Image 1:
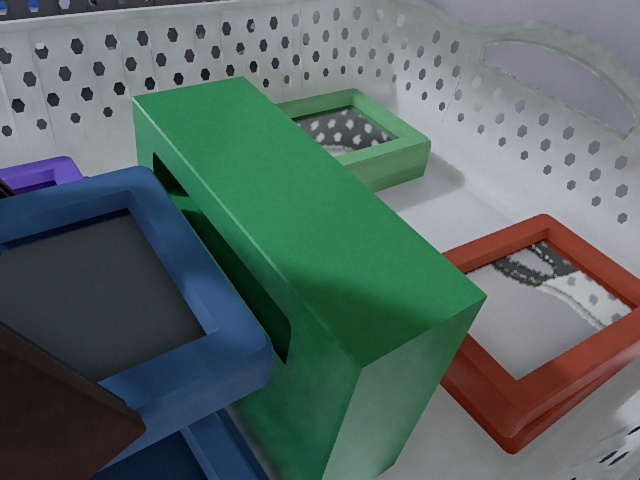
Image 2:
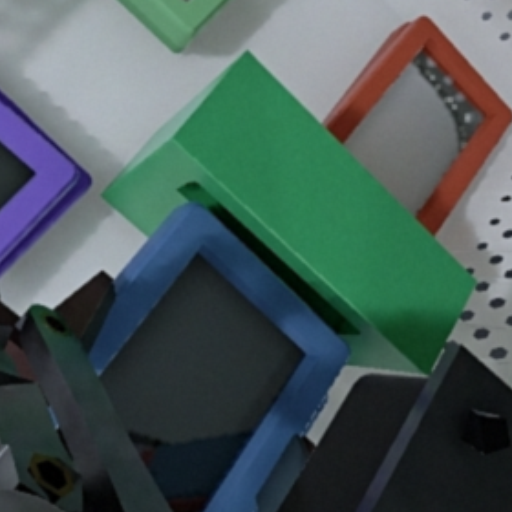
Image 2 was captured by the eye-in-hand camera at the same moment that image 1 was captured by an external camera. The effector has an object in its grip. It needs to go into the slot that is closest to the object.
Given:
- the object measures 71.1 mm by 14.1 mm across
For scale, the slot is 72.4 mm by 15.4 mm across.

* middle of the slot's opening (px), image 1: [212, 246]
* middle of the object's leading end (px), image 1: [205, 259]
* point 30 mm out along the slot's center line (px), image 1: [96, 288]
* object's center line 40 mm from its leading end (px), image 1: [39, 318]
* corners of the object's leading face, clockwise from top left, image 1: [148, 159], [280, 345], [273, 379], [151, 197]
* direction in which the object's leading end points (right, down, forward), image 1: [0.81, -0.31, 0.50]
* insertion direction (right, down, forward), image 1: [0.80, -0.32, 0.52]
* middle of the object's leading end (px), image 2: [269, 277]
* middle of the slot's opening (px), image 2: [270, 262]
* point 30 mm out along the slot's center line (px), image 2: [215, 342]
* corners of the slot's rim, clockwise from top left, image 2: [175, 189], [194, 179], [364, 335], [336, 334]
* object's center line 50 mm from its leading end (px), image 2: [171, 414]
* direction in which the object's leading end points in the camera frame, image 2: [0.58, -0.73, 0.37]
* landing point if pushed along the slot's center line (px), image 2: [275, 268]
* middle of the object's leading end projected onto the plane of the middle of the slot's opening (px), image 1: [217, 255]

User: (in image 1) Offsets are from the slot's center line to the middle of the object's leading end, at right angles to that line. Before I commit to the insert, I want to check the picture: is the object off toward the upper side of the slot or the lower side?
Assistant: It's off toward the lower side in the picture.

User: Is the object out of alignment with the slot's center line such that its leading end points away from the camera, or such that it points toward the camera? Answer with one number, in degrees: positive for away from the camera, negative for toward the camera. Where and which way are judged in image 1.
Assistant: -1

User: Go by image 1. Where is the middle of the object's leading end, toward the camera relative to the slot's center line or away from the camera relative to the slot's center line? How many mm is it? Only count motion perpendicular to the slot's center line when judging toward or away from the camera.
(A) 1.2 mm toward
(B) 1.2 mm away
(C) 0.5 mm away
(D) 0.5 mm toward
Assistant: A

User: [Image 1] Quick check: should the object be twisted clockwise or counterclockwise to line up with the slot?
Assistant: counterclockwise

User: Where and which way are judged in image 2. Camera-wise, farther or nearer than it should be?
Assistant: Farther

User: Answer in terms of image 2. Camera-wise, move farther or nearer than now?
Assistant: Nearer
